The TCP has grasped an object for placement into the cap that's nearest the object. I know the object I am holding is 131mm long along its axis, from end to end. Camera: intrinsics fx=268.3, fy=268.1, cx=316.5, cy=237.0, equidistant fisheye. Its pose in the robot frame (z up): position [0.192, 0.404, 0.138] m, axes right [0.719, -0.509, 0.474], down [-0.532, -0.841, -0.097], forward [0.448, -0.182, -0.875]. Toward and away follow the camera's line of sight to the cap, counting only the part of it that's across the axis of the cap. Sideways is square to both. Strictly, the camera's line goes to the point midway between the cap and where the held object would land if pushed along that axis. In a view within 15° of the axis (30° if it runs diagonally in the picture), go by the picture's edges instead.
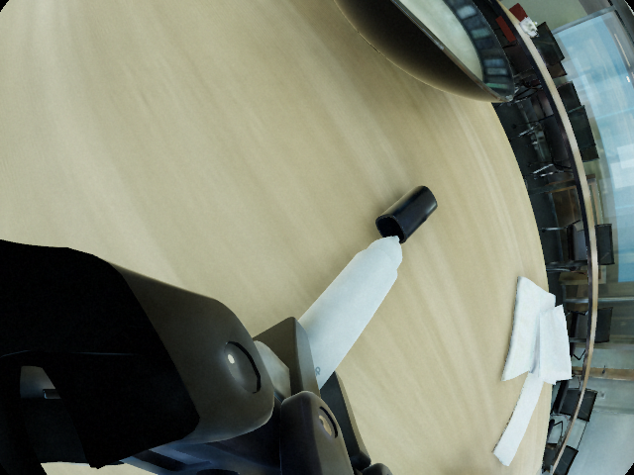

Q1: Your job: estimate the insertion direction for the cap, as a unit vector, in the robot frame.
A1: [1.00, 0.00, 0.01]
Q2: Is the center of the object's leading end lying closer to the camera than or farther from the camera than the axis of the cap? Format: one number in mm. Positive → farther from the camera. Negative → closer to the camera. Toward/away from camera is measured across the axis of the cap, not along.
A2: -3.9
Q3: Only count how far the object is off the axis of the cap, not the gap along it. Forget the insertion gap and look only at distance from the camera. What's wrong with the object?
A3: Too close to the camera.
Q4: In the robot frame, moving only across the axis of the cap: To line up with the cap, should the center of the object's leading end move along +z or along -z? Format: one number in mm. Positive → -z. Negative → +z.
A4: 5.5
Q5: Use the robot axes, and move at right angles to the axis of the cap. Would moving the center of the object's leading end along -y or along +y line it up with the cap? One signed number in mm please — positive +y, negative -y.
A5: 2.9
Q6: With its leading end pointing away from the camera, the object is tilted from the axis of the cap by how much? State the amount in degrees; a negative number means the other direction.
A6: 14
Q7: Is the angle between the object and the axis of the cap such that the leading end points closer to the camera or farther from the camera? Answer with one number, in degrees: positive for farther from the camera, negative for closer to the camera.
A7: 14
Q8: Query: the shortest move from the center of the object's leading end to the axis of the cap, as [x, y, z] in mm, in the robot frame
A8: [0.0, 2.9, -5.5]
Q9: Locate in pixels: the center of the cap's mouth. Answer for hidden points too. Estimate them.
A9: (390, 230)
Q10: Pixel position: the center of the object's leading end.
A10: (396, 237)
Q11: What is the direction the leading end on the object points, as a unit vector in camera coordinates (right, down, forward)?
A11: [0.57, -0.49, 0.66]
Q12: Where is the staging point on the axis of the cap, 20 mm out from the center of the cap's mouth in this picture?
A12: (366, 252)
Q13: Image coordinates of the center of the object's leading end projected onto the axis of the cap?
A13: (386, 233)
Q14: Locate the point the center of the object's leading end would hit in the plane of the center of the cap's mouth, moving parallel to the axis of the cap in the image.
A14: (400, 234)
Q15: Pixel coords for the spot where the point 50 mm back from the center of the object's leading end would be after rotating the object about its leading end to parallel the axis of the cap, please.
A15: (324, 304)
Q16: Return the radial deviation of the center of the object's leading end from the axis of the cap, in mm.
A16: 6.2 mm
